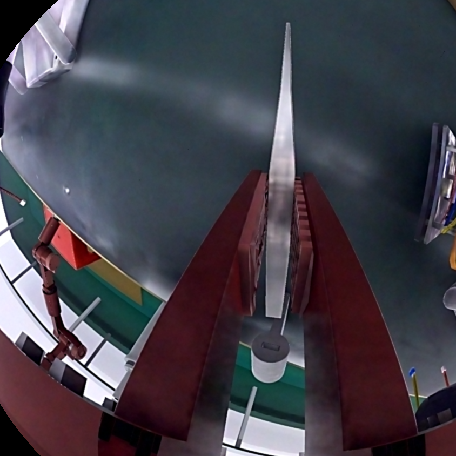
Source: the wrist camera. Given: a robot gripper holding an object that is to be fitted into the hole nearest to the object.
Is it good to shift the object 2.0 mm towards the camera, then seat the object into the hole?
Not yet. Swing the object's back end 4° away from the camera, pivoting on its leading end. Twist it 8° clockwise, as seen from its back end. Then make that move, and guide it straight in.
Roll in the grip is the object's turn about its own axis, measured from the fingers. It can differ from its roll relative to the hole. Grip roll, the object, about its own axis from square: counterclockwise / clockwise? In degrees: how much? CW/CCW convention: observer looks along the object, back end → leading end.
Clockwise, 3°
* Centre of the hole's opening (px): (270, 346)
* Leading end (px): (273, 315)
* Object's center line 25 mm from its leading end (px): (276, 284)
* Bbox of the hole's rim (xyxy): [261, 342, 279, 351]
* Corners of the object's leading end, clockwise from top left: (266, 313), (281, 315), (281, 318), (265, 316)
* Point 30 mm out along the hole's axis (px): (273, 317)
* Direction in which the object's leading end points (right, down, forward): [-0.03, 0.83, 0.56]
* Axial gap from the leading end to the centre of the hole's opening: 28.9 mm
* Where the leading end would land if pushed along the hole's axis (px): (270, 344)
